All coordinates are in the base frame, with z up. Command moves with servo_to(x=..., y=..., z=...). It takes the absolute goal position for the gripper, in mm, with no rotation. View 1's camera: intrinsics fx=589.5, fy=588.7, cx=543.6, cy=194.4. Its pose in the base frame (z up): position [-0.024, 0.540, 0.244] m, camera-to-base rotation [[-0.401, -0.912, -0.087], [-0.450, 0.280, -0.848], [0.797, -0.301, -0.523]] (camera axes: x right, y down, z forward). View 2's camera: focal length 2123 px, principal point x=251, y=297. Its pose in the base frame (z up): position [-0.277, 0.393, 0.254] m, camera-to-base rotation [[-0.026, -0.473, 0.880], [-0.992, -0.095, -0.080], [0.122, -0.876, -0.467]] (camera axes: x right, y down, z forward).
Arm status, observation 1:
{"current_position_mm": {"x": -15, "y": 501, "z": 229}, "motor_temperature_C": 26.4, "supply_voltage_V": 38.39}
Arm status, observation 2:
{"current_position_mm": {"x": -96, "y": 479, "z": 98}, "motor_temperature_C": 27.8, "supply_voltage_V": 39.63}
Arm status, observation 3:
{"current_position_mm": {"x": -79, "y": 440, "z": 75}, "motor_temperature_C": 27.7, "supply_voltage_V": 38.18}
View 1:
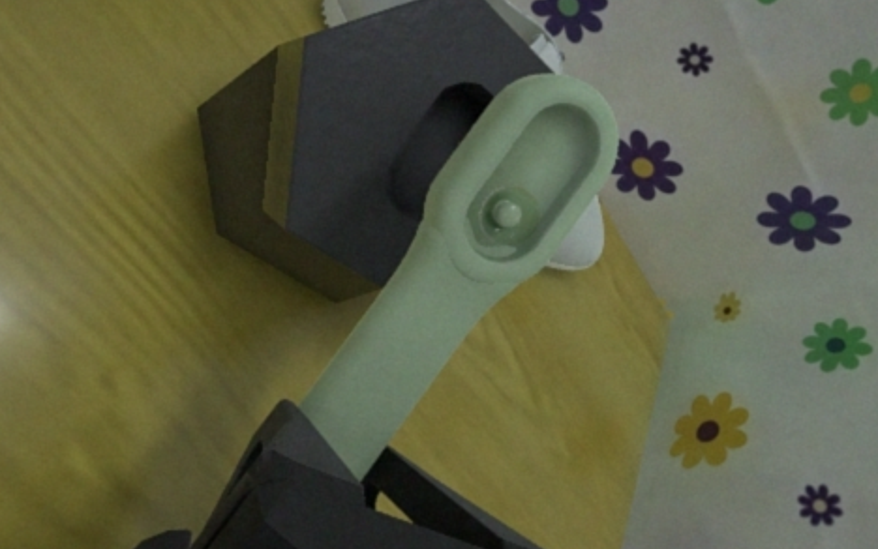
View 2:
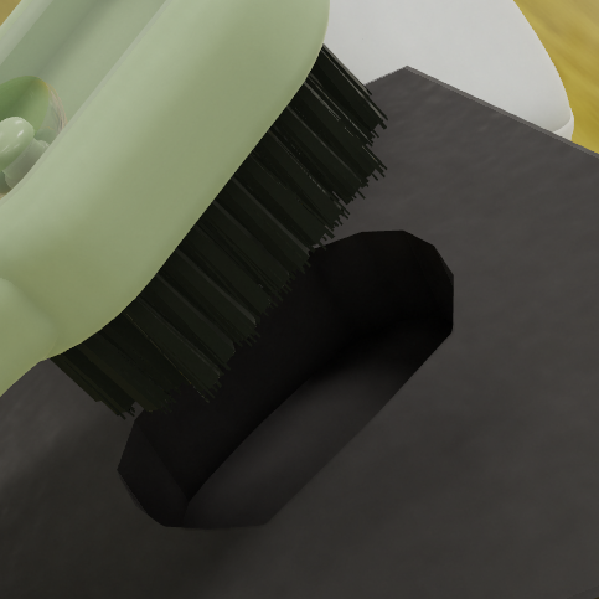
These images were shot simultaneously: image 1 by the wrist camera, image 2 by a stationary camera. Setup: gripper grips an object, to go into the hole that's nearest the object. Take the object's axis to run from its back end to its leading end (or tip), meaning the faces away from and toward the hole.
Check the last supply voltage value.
38.18 V
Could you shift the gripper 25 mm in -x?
servo_to(x=-104, y=440, z=75)
